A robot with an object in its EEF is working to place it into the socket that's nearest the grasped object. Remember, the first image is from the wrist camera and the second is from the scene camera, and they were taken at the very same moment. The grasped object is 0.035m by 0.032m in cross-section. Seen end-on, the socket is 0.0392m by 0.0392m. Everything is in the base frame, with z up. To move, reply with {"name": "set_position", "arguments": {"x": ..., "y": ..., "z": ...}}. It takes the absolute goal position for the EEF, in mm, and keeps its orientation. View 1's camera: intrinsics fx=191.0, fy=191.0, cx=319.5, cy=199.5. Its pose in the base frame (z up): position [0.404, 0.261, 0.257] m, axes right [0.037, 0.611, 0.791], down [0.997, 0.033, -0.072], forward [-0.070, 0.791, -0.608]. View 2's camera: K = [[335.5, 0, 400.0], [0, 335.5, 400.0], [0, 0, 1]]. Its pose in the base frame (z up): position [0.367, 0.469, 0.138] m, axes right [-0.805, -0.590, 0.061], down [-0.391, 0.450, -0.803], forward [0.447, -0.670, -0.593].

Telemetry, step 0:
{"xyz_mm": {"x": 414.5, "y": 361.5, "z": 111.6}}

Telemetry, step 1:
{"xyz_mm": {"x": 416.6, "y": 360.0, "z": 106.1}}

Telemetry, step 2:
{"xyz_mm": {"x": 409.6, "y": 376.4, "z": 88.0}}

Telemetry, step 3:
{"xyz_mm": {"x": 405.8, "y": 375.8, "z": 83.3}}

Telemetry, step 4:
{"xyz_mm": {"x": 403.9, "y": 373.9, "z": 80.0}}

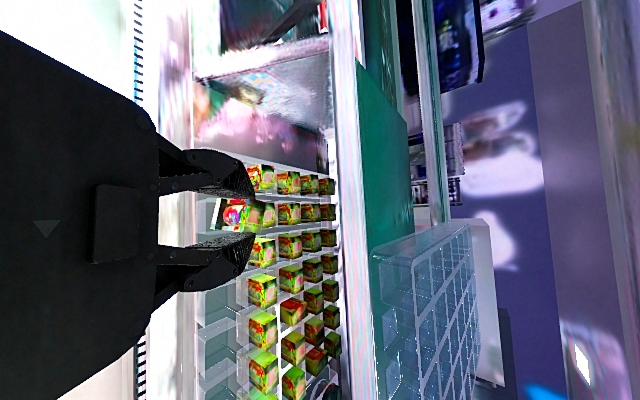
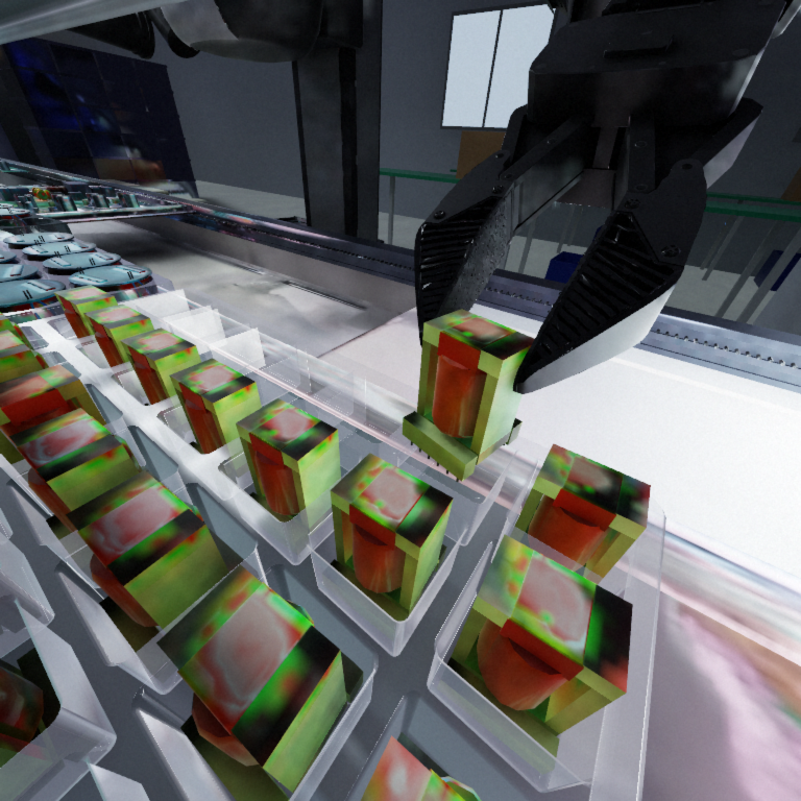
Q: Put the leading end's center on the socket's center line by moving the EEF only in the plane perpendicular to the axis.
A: {"name": "set_position", "arguments": {"x": 403.3, "y": 372.9, "z": 80.0}}
